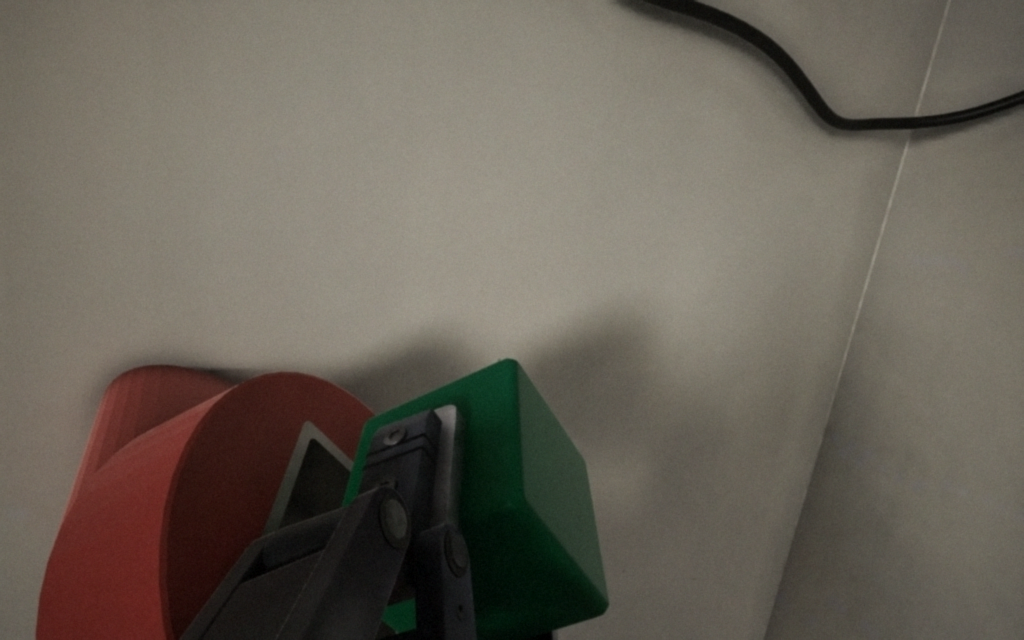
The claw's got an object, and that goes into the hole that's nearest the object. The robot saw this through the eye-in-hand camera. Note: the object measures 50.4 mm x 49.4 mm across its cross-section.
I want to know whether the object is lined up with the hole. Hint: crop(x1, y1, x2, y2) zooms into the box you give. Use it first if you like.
crop(130, 130, 640, 640)
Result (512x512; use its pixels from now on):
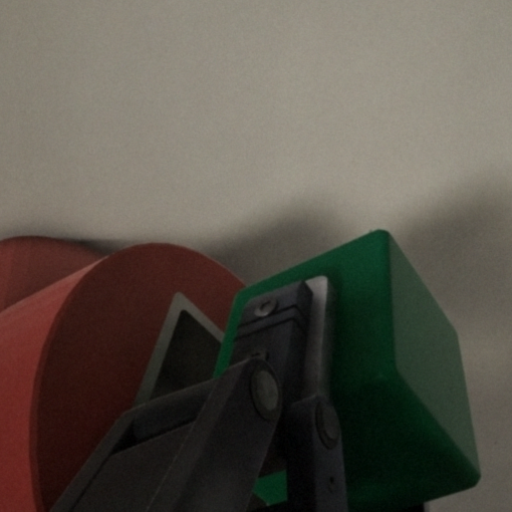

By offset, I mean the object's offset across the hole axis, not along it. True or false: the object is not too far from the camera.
False

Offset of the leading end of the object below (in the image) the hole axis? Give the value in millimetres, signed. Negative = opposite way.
-0.3

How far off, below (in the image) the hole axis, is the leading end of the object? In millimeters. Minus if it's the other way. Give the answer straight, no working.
-0.3

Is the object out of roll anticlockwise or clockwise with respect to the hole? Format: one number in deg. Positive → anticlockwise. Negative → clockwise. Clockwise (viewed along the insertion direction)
-1

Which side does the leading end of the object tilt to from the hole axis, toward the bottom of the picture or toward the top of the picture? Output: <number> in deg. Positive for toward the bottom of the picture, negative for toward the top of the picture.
0
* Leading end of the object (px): (269, 408)
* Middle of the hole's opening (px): (218, 429)
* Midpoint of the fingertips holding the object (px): (344, 350)
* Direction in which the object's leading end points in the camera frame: [-0.88, 0.41, 0.24]
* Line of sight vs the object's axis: 58 degrees
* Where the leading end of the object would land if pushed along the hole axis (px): (228, 424)
